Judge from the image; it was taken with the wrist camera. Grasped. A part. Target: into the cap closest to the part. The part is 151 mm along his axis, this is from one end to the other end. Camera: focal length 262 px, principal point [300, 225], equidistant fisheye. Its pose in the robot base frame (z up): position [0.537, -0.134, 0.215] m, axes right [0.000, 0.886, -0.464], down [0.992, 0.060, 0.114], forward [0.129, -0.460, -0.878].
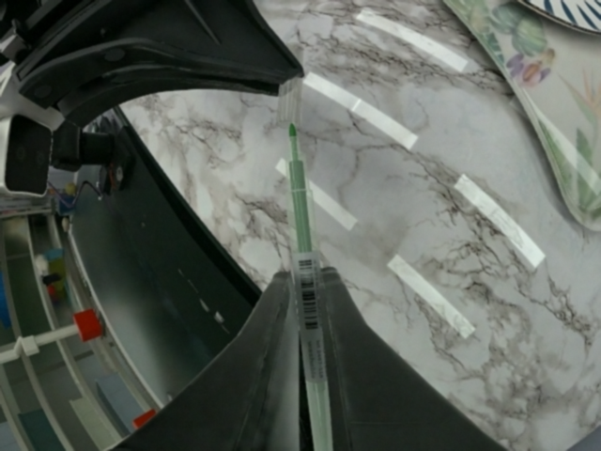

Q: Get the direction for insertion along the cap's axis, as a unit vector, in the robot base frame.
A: [-0.99, 0.00, -0.11]

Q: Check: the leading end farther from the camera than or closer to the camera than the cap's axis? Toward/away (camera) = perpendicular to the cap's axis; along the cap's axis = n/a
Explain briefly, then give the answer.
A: Leading end at [291, 122], cap at [288, 124]
Gap along the axis ≈ 2.4 mm
Pushed straight in, it lands at [292, 117]
Its miss has a component of 7.8 px closer to the camera
Scale that way ≈ 0.88 px/mm
Offset = 7.8 / 0.88 = 8.9 mm
Final answer: closer

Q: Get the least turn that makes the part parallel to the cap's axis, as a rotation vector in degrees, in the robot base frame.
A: [1, 0, -10]

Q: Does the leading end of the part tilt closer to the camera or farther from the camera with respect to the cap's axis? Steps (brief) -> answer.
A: If it were straight, the part would be seen about 69° from end-on
It's seen about 65° from end-on
Its tail end leans 69 - 65 = 4° closer to the camera, so its leading end points farther from the camera
Final answer: farther

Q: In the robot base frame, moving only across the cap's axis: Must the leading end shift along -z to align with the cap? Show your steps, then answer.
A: Move right ≈ -1.4 mm, along [0.06, 0.86, -0.51]
Move farther from the camera ≈ 8.8 mm, along [0.10, -0.52, -0.85]
z: -1.4 × -0.51 + 8.8 × -0.85 = -6.8 mm
Final answer: yes

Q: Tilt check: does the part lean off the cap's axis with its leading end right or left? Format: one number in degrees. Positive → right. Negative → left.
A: -9

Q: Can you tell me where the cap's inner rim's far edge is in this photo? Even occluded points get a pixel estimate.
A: [287, 128]

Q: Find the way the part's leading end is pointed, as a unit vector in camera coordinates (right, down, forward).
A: [-0.10, -0.99, 0.05]

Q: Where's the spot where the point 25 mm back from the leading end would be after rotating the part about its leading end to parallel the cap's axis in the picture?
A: [287, 187]
